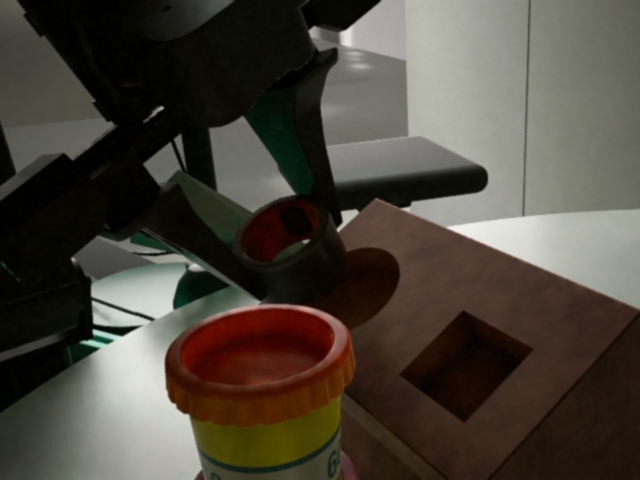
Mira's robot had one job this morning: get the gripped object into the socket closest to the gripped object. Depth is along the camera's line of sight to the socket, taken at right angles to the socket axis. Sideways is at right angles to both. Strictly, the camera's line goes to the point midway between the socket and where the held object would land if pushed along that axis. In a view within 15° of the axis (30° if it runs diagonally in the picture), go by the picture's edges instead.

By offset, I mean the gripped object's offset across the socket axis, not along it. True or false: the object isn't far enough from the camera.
False

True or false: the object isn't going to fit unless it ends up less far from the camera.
True

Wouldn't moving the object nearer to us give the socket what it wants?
Yes

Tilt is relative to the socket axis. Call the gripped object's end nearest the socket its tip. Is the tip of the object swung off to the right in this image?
No.

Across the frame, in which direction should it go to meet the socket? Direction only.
right

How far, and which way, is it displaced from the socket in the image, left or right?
12.9 mm left

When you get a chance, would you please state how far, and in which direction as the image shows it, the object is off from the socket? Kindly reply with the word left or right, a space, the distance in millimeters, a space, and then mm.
left 12.9 mm

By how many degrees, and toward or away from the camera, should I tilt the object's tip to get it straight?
6 degrees, toward the camera.

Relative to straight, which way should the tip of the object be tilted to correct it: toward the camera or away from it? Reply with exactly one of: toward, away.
toward
